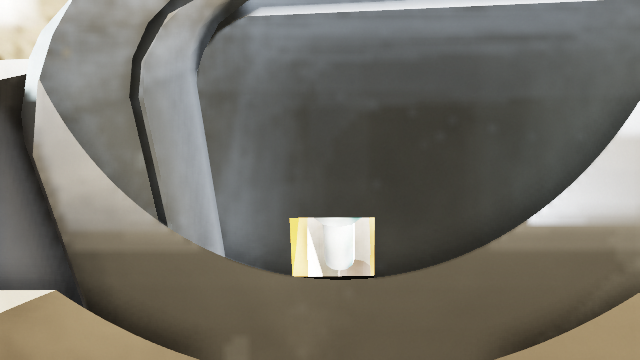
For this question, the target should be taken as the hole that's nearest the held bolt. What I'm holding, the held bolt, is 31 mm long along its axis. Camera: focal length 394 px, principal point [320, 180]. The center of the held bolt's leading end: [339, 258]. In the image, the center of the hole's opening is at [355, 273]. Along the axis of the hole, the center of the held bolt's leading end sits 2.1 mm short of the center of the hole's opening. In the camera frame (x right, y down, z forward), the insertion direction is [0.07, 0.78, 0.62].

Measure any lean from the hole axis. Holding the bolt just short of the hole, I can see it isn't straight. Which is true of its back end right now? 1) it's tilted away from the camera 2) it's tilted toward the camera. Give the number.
1
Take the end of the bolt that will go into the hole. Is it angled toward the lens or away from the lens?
Toward the lens
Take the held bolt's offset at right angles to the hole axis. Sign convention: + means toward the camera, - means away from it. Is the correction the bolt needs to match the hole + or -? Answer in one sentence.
The correction is +.
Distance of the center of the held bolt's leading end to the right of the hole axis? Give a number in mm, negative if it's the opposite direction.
-5.5
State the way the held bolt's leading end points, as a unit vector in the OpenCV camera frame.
[0.05, 0.81, 0.59]
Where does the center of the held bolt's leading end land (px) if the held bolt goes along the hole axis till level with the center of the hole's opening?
[339, 262]
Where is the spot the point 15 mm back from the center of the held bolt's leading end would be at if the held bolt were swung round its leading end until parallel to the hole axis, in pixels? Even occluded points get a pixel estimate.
[337, 229]
